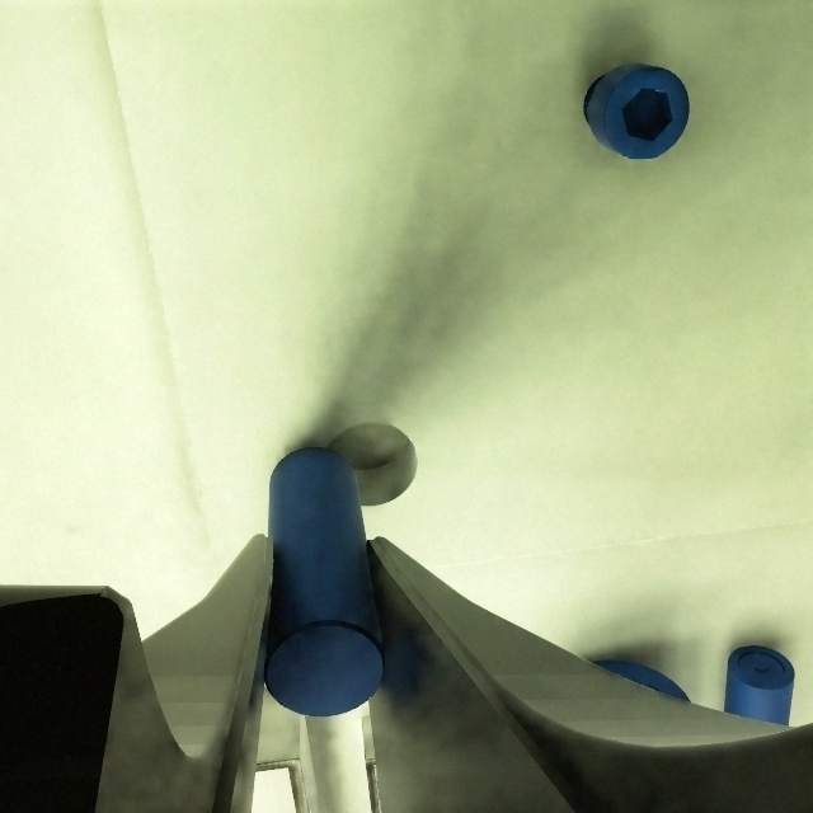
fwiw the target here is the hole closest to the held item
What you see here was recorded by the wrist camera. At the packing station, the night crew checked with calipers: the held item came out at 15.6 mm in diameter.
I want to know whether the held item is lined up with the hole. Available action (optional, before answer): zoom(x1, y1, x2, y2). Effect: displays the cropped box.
zoom(180, 350, 530, 700)
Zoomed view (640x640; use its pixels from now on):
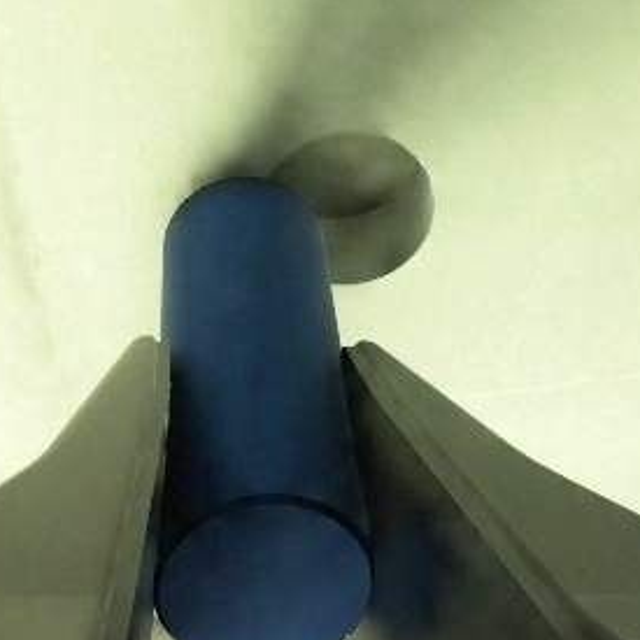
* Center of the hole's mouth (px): (347, 209)
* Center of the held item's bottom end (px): (243, 245)
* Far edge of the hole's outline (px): (352, 284)
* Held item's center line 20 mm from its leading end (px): (251, 358)
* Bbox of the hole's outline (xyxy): [259, 131, 433, 284]
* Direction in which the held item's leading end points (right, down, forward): [-0.13, -0.40, 0.91]
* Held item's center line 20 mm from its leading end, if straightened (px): (246, 362)
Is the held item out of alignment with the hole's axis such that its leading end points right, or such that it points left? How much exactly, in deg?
1 degree left
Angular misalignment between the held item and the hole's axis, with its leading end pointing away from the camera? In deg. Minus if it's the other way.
+1
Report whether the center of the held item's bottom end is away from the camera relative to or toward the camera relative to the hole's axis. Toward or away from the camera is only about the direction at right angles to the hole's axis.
Away
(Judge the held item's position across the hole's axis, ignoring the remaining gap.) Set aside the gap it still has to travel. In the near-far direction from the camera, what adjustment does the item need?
Move it nearer the camera.
